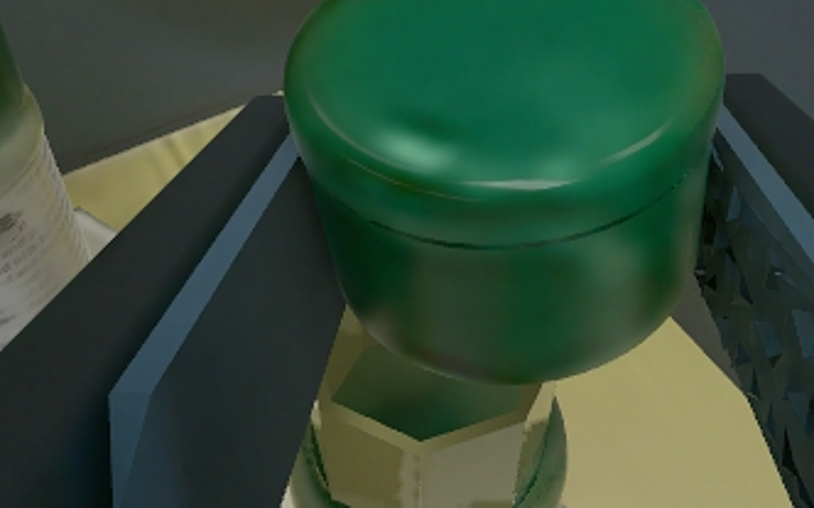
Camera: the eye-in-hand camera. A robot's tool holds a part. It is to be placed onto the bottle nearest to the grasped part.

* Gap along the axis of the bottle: 17 mm

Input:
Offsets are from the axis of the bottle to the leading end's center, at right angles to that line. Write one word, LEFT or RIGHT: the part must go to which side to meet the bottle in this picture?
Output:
LEFT

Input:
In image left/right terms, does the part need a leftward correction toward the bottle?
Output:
Yes
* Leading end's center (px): x=515, y=229
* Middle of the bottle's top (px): x=431, y=327
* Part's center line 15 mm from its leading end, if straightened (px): x=527, y=116
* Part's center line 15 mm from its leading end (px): x=506, y=112

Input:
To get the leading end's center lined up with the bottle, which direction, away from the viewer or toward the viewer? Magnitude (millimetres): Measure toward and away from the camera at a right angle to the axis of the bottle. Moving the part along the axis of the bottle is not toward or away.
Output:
0 mm
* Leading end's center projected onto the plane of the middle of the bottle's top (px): x=504, y=330

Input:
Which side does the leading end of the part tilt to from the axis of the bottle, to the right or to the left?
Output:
Right

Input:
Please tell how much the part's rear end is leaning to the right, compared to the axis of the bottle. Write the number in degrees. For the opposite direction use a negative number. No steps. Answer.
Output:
-7
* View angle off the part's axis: 41 degrees
